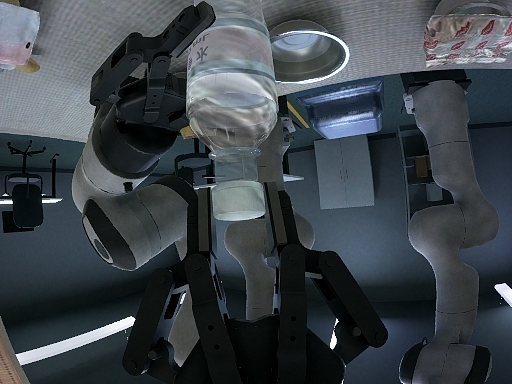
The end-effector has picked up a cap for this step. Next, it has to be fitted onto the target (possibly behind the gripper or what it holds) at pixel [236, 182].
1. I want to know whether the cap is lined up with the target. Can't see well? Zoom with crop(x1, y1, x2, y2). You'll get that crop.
crop(190, 160, 290, 260)
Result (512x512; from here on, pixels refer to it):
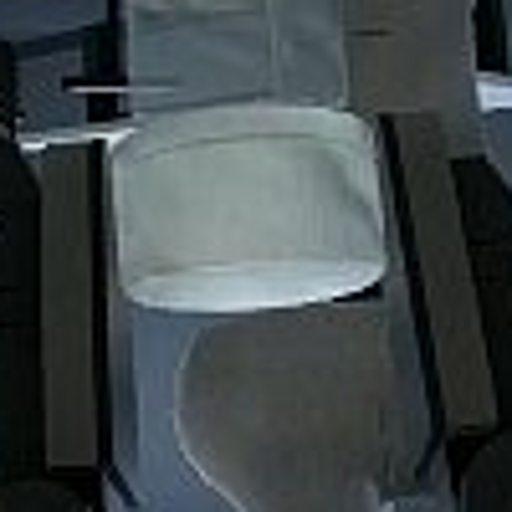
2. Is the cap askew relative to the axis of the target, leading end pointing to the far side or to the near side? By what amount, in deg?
13.6° to the far side
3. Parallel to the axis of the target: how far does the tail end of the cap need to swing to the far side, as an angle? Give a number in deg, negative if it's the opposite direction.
+13.6
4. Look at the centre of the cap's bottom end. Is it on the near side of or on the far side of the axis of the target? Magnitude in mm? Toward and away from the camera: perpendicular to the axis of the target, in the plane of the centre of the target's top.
Unclear from this view: somewhere between 12.0 mm to the near side and 15.0 mm to the far side. I'd look again from closer, or from another side.
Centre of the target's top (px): (240, 114)
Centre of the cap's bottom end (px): (242, 149)
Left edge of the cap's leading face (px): (108, 159)
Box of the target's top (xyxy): [131, 101, 349, 126]
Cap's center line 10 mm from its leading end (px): (249, 233)
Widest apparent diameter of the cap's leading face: 264 px
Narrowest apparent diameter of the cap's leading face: 80 px
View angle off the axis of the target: 85.0°
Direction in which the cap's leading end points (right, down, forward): [-0.10, -0.96, 0.27]
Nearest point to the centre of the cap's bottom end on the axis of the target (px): (243, 148)
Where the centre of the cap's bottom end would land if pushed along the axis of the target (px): (239, 115)
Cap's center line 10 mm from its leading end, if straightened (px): (249, 236)
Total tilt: 13.6°
